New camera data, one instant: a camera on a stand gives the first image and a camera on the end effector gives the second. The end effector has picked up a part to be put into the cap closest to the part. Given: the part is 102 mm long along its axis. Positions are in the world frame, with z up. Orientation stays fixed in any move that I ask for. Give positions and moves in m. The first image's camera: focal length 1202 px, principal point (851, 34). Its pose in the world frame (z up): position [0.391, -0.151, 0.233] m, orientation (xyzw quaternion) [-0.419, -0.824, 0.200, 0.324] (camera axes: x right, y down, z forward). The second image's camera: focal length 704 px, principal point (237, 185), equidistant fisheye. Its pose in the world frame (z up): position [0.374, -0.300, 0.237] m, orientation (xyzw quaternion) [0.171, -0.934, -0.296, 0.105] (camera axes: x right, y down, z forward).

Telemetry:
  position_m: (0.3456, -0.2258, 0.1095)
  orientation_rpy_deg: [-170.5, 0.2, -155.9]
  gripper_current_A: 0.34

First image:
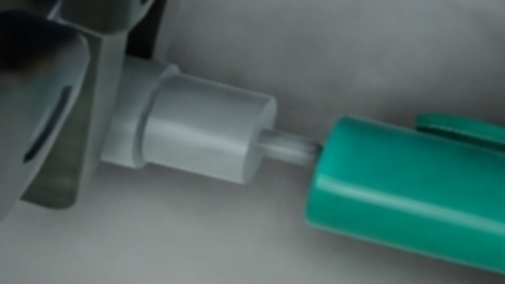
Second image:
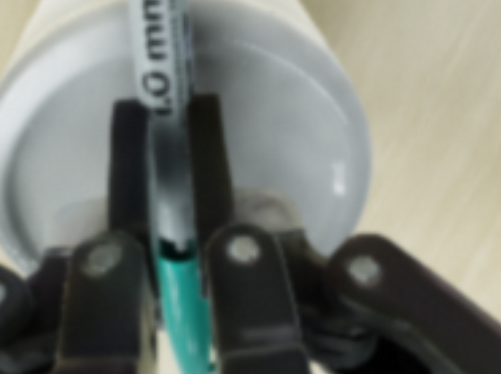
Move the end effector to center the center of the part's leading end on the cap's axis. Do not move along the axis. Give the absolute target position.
(0.3459, -0.2256, 0.1077)
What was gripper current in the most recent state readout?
0.34 A
